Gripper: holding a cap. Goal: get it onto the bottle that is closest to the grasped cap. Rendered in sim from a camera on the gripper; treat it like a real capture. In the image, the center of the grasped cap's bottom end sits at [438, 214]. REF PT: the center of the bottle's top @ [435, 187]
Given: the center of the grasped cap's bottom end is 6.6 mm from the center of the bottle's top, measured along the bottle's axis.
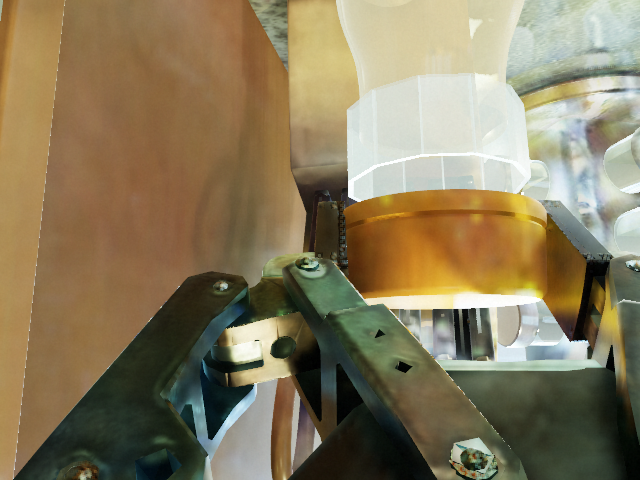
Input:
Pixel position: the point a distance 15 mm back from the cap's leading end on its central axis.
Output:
[440, 270]
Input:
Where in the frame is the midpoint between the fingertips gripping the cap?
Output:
[432, 226]
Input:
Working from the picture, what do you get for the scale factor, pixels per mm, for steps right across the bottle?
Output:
3.8
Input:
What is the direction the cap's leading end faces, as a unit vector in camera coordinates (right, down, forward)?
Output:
[0.01, -0.98, 0.19]
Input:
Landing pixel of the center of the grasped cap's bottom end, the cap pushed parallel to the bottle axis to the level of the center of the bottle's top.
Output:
[437, 191]
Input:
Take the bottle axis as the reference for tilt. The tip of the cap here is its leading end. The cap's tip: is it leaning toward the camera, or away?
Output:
toward
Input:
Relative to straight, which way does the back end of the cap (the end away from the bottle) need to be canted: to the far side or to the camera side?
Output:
Camera side
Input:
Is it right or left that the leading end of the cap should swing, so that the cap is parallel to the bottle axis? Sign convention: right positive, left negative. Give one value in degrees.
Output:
-2
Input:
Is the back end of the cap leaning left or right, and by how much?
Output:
Left, 2°
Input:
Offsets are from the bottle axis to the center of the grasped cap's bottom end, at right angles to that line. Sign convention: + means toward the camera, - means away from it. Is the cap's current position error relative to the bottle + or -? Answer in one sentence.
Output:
The error is -.
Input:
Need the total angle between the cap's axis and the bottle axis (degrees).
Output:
4
